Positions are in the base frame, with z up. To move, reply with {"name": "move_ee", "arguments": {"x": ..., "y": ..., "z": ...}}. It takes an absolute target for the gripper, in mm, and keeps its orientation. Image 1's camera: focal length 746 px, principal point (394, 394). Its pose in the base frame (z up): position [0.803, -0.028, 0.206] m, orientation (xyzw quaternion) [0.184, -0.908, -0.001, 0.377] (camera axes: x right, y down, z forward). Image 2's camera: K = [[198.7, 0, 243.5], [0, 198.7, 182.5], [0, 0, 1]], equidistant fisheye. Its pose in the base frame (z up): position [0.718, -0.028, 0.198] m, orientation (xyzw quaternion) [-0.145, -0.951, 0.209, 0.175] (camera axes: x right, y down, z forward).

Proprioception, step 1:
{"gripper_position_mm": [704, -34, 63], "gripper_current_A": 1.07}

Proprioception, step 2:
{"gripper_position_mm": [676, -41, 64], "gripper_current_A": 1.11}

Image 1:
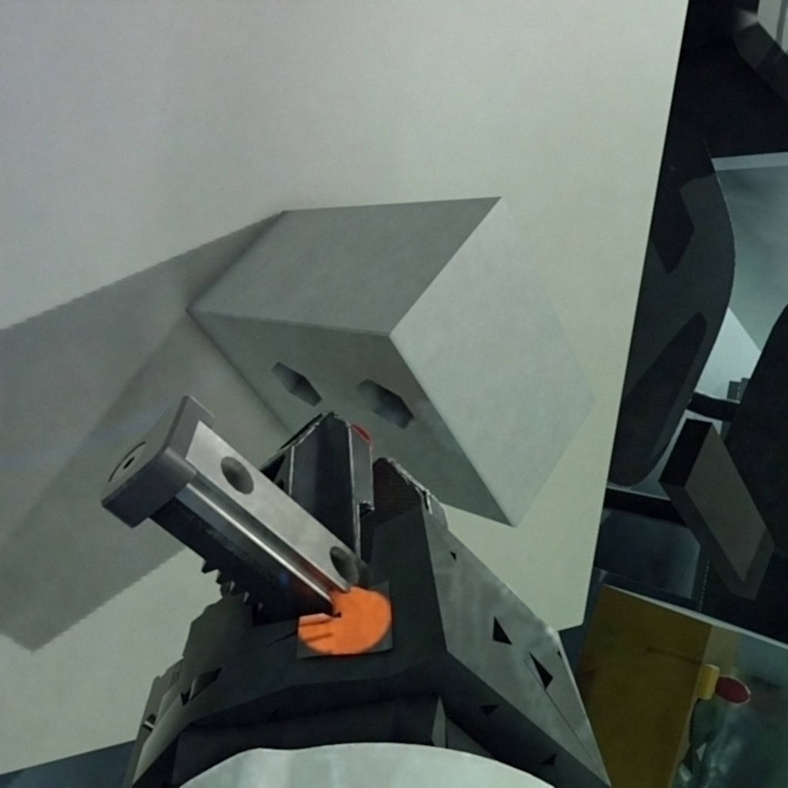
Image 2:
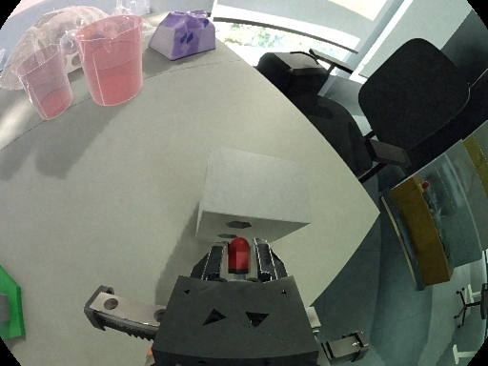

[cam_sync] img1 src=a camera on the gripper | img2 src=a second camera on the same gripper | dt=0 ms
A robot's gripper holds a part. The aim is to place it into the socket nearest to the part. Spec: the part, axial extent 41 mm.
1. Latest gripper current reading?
1.11 A
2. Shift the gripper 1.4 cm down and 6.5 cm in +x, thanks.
{"name": "move_ee", "arguments": {"x": 741, "y": -41, "z": 50}}
